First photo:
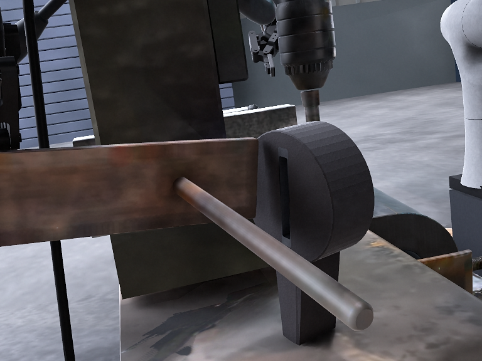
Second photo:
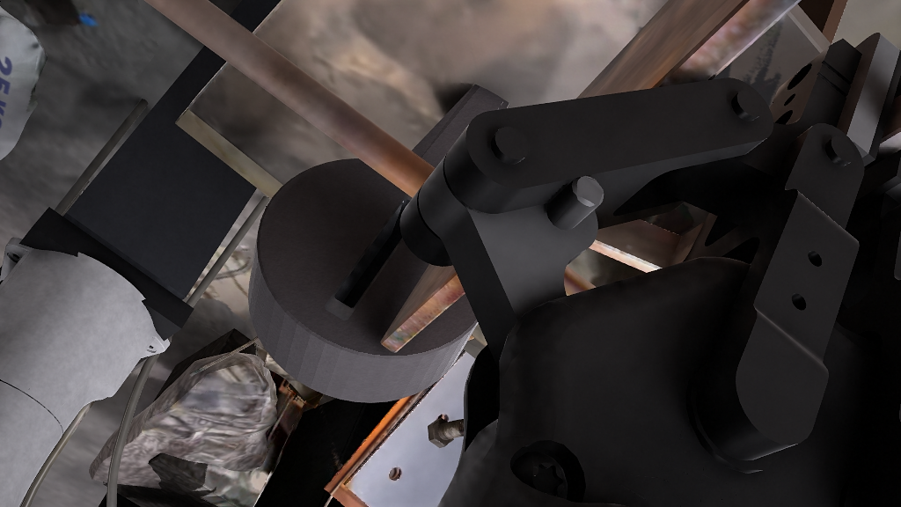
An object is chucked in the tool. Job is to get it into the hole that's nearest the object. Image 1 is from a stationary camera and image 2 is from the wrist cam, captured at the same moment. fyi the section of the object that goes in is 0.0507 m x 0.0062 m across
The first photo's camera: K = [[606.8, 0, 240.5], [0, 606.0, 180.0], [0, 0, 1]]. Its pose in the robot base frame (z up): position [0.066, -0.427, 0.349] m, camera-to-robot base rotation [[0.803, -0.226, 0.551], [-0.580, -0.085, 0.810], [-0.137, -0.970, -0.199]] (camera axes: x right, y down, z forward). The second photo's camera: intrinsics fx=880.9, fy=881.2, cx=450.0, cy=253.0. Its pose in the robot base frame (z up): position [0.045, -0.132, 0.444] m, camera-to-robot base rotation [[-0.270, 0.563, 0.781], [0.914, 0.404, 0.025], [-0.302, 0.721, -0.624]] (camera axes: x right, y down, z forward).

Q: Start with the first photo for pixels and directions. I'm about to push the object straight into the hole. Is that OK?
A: Not yet. Tilt the object's back end 10° toward the bottom of the picture and 7° toward the viewer, pivoting on its leading end. Shift the object 17 mm toward the bottom of the picture and 15 mm toward the viewer. Then slide it straight in.
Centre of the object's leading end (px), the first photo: (255, 178)
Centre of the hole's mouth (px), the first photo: (284, 198)
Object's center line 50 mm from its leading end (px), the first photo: (179, 184)
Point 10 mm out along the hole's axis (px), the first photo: (271, 202)
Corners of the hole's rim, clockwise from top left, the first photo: (279, 155), (287, 158), (290, 239), (282, 236)
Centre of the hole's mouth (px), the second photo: (380, 250)
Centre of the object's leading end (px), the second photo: (423, 290)
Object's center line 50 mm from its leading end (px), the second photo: (484, 228)
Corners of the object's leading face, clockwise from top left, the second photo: (450, 231), (464, 241), (393, 355), (377, 344)
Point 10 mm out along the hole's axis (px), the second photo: (386, 233)
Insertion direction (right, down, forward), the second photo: [-0.27, 0.56, 0.78]
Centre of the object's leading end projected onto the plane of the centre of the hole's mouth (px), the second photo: (418, 299)
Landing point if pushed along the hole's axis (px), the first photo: (263, 176)
